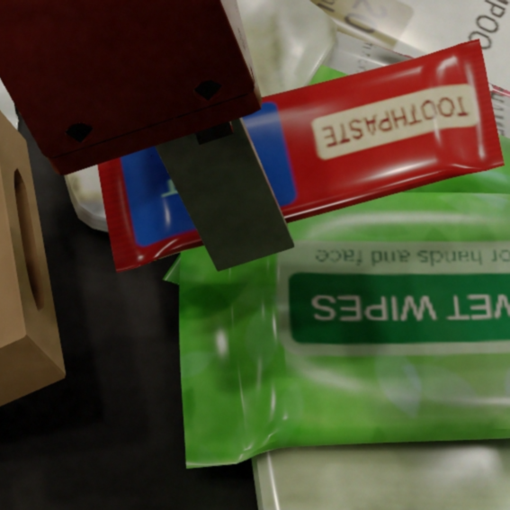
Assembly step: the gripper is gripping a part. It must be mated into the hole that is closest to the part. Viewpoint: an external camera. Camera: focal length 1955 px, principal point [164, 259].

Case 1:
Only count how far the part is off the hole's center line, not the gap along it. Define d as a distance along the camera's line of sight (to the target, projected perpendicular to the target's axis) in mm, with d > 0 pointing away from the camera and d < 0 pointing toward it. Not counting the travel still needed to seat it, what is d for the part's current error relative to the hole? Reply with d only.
5.6

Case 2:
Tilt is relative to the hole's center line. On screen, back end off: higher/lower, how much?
Lower, 9°

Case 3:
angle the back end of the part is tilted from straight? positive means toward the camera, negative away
-10°

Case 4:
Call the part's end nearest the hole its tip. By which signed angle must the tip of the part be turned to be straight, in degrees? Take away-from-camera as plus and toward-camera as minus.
+10°

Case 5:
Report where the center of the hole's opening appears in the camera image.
[28, 238]

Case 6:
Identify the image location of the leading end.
[103, 204]

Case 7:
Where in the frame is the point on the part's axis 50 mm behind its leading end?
[288, 153]

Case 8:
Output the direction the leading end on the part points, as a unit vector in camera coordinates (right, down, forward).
[-0.96, 0.26, 0.06]

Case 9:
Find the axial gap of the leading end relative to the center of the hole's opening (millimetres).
20.7 mm

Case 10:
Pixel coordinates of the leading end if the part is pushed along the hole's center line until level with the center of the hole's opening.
[34, 235]

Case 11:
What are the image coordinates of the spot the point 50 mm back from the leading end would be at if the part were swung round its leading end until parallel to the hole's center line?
[275, 125]
